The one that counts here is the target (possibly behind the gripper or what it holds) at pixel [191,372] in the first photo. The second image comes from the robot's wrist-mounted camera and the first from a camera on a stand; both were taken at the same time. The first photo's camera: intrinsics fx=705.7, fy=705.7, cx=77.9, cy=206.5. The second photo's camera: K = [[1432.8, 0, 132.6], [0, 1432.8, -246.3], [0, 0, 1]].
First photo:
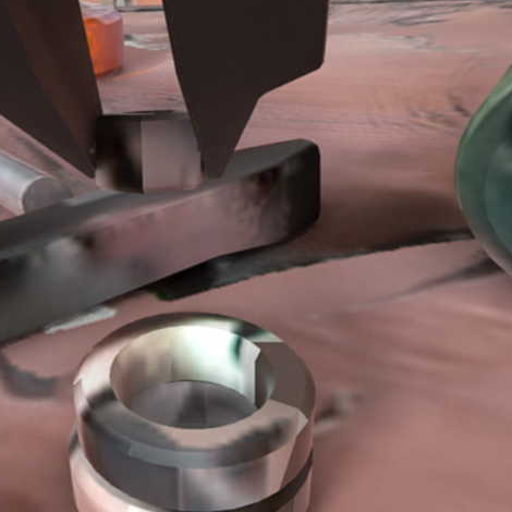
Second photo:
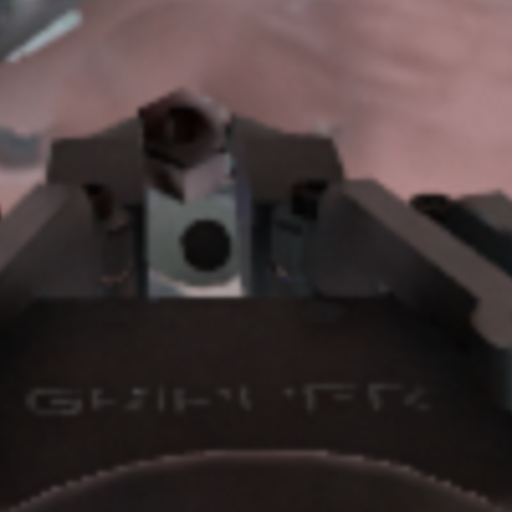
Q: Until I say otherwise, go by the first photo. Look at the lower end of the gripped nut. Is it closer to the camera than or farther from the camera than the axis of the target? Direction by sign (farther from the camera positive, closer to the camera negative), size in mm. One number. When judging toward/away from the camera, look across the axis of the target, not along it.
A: -3.1
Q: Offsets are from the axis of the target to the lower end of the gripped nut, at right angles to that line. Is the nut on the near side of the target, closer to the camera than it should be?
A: Yes
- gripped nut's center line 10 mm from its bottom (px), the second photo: [183, 125]
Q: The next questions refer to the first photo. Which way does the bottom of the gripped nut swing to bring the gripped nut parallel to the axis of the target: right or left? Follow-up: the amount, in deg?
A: 1 degree right
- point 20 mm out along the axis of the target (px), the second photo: [204, 174]
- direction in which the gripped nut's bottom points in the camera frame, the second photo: [0.01, 0.79, 0.62]
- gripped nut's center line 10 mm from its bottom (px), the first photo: [149, 111]
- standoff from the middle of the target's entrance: 33.9 mm
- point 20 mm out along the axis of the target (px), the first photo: [187, 262]
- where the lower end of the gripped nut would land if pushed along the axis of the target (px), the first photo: [162, 385]
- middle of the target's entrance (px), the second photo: [199, 215]
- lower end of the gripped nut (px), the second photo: [182, 164]
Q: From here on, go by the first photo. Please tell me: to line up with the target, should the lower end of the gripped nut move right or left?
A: right
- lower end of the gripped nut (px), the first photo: [151, 185]
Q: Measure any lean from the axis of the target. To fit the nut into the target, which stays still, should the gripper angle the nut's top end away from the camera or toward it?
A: Angle the top end 15 degrees toward the camera.
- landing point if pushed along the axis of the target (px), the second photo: [177, 235]
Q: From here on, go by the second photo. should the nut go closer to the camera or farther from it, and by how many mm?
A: farther from the camera, 4.1 mm
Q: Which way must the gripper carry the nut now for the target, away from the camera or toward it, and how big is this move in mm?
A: Away from the camera, 4.1 mm.
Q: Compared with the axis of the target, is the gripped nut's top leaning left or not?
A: yes
